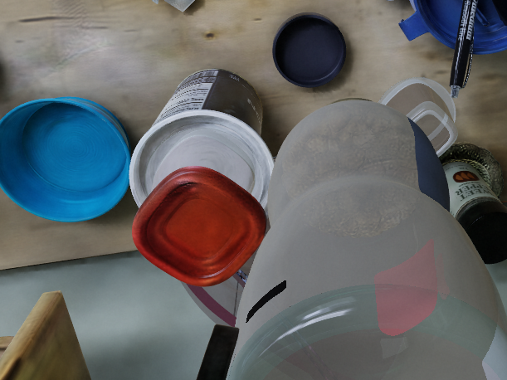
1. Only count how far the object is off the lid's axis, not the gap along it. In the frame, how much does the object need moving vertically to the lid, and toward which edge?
11.4 mm, toward the top edge
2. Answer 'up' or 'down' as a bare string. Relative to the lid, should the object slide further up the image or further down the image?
up
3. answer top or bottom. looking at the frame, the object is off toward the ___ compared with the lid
bottom
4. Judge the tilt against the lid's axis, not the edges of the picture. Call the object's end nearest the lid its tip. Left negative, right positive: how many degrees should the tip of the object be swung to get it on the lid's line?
-5.1°
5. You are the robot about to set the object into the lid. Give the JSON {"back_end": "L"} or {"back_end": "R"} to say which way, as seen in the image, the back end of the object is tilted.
{"back_end": "L"}
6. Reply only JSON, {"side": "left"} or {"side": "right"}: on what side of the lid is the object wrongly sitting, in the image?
{"side": "right"}
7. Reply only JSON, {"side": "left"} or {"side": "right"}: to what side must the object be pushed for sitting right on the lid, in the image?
{"side": "left"}
